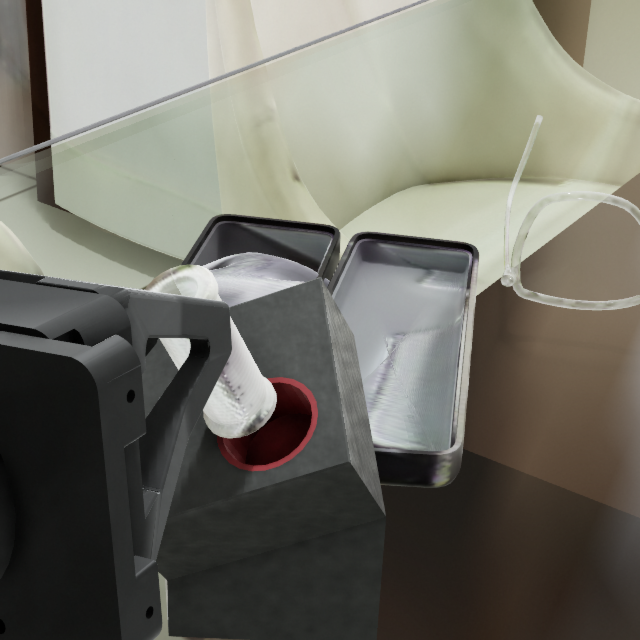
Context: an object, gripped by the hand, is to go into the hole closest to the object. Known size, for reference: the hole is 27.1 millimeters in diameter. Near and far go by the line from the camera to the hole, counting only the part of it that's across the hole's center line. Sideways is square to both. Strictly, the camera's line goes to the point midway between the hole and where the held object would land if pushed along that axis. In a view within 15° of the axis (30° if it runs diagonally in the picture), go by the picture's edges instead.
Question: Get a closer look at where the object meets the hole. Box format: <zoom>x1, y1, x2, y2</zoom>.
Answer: <zoom>90, 290, 330, 530</zoom>
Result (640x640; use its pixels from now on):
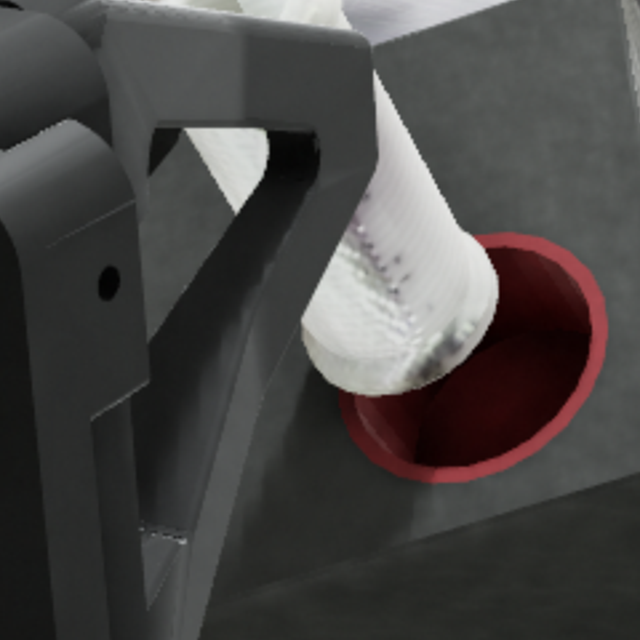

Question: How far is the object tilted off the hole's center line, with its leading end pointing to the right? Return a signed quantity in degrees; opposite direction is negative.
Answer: -4

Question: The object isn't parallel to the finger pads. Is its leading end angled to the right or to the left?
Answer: Right

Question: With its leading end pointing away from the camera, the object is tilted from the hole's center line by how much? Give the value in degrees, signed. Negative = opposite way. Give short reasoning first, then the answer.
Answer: Leading end at x=406, y=319
30 mm back along its center line: x=298, y=138
If it were straight, that would be at x=292, y=164
The difference has a component of 17.7 px further from the camera
At about 7.25 px/mm, that's 17.7 / 7.25 = 2.4 mm
Its back end leans asin(2.4 / 30) = 5° that way, so its leading end points nearer to the camera
Answer: -5

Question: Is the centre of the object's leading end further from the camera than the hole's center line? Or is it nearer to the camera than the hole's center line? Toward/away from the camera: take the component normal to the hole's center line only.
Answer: Further

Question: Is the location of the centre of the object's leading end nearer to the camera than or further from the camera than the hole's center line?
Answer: Further

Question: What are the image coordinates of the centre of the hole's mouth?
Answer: x=471, y=355

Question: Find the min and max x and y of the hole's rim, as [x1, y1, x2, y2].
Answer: [352, 246, 592, 468]

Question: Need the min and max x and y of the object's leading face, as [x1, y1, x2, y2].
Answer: [312, 239, 501, 401]

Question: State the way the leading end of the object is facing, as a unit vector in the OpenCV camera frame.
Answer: [0.32, 0.65, 0.69]

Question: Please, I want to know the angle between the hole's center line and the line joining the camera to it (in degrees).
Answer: 39 degrees

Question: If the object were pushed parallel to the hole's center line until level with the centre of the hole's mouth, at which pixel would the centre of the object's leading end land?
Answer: x=417, y=334

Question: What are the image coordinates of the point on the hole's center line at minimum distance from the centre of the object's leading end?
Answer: x=460, y=339
